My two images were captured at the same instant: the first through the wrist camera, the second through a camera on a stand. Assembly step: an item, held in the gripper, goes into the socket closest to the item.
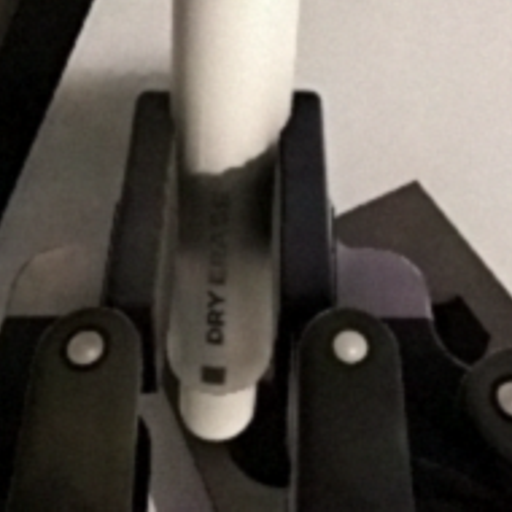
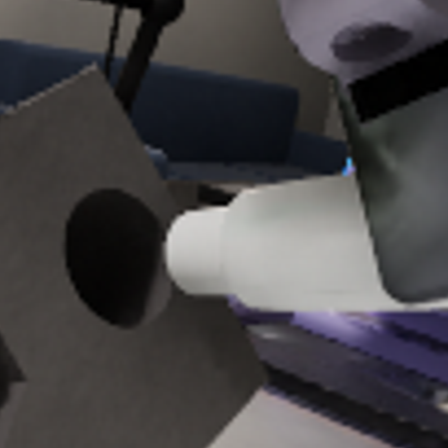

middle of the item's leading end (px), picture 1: (217, 408)
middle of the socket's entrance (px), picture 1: (281, 421)
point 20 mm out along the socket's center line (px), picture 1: (288, 357)
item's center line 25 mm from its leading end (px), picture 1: (222, 301)
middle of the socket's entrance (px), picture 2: (121, 257)
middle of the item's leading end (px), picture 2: (192, 253)
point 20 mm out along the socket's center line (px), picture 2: (215, 224)
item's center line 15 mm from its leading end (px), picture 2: (264, 248)
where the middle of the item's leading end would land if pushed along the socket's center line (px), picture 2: (176, 258)
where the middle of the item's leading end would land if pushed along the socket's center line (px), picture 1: (217, 419)
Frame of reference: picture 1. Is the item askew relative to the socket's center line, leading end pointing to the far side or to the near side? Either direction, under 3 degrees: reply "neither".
near side
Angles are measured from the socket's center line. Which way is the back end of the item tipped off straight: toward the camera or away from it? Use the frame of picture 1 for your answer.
The back end is tipped away from the camera.
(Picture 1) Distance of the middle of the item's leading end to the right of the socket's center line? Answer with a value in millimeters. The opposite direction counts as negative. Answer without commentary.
-12
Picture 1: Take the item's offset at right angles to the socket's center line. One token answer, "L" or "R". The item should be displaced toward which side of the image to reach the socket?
R
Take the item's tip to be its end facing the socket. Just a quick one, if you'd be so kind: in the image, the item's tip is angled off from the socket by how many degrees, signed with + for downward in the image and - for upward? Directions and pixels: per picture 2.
-10°
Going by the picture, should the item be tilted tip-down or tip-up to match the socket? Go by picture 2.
tip-down
